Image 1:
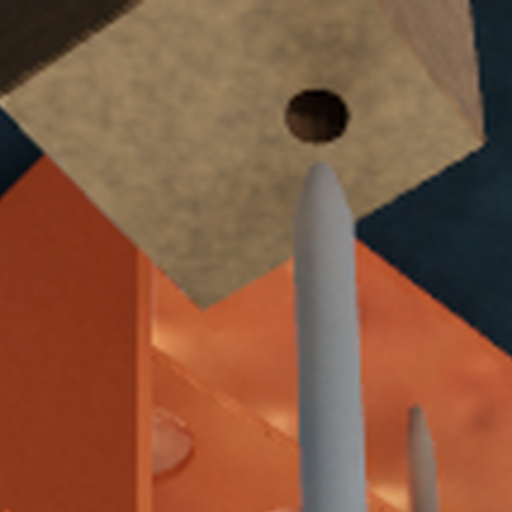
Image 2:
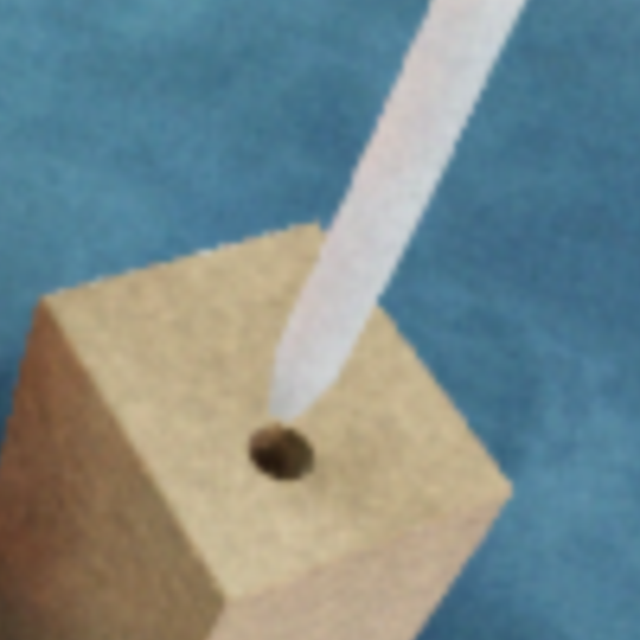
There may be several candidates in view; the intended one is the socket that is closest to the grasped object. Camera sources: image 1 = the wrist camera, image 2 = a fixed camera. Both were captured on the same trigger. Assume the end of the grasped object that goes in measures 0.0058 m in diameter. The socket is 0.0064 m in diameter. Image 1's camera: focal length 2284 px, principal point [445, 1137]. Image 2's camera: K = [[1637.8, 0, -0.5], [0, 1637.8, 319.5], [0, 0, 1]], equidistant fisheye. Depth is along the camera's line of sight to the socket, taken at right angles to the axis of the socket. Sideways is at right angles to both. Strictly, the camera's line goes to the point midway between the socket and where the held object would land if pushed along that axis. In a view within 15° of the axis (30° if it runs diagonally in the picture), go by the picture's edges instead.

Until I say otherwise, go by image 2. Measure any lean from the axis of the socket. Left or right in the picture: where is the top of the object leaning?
Right
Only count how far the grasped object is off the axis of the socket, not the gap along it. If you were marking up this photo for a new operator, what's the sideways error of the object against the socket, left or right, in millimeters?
Left, 1.4 mm
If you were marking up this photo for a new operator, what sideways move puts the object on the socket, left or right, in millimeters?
Right, 1.4 mm
